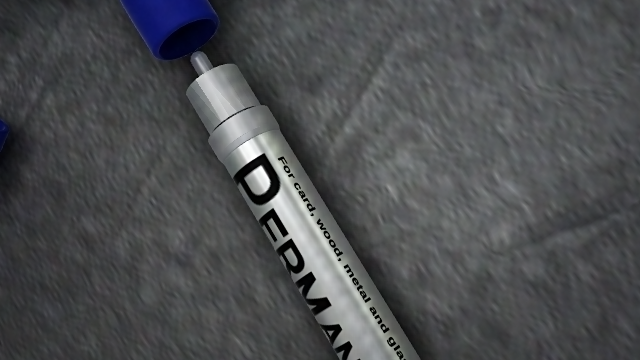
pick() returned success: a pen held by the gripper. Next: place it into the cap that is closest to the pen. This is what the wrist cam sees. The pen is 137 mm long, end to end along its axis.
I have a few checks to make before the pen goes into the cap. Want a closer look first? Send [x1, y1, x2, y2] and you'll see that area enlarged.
[90, 0, 350, 260]
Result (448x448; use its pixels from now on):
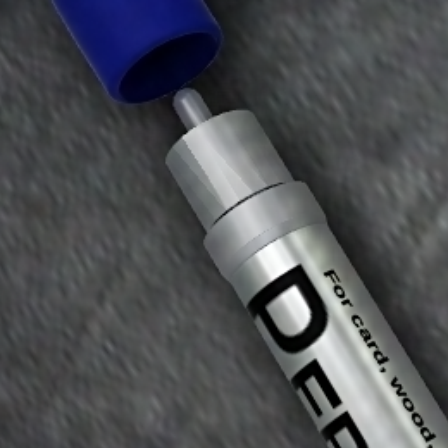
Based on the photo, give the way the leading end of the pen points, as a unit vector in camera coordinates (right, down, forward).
[-0.52, -0.84, 0.16]
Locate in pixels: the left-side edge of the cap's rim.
[120, 96]
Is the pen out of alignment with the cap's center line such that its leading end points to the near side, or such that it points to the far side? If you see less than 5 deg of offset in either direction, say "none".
none
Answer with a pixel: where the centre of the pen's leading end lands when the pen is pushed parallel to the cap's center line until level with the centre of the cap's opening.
[169, 73]
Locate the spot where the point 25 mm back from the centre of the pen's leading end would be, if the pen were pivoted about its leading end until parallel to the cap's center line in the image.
[280, 252]
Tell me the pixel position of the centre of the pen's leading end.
[180, 90]
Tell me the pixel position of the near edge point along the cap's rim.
[155, 47]
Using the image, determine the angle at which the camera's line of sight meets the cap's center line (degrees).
67 deg
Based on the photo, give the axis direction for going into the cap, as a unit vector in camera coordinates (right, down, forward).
[-0.53, -0.84, 0.14]
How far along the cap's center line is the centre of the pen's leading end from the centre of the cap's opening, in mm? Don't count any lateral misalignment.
2.8 mm
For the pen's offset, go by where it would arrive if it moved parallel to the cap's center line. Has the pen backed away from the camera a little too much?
Yes
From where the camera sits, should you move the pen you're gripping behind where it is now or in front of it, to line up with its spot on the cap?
In front
